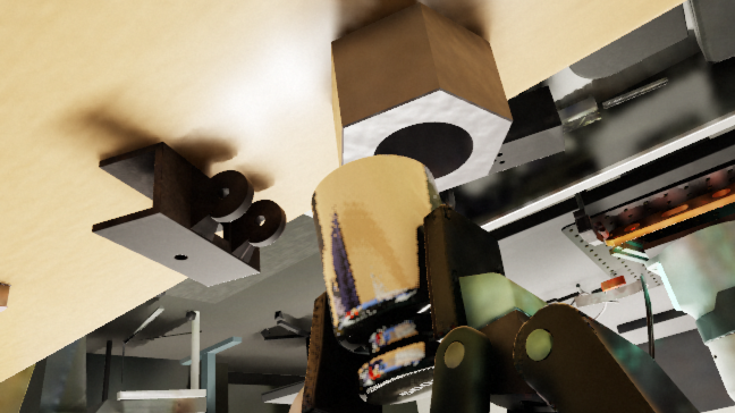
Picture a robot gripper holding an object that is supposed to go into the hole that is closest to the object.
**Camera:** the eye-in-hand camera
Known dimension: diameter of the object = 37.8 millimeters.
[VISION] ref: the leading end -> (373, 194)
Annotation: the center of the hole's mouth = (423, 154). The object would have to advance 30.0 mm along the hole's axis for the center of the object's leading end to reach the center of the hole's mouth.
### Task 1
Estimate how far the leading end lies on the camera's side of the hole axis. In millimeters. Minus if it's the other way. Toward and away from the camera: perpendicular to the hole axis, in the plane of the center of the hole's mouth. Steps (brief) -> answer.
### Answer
Leading end at (373, 194), hole at (423, 154)
Gap along the axis ≈ 30.0 mm
Pushed straight in, it lands at (362, 116)
Its miss has a component of 48.1 px toward the camera
Scale that way ≈ 1.73 px/mm
Offset = 48.1 / 1.73 = 27.8 mm
Answer: 27.8

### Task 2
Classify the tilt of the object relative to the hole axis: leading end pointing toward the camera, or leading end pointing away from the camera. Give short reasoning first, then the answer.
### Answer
If it were straight, the object would be seen about 59° from end-on
It's seen about 55° from end-on
Its rear end leans 59 - 55 = 4° toward the camera, so its leading end points away from the camera
Answer: away

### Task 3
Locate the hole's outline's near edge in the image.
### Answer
(420, 123)

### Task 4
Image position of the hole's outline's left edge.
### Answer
(373, 163)

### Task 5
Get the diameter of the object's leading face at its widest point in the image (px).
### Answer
125 px

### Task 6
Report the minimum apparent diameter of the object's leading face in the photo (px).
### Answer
73 px
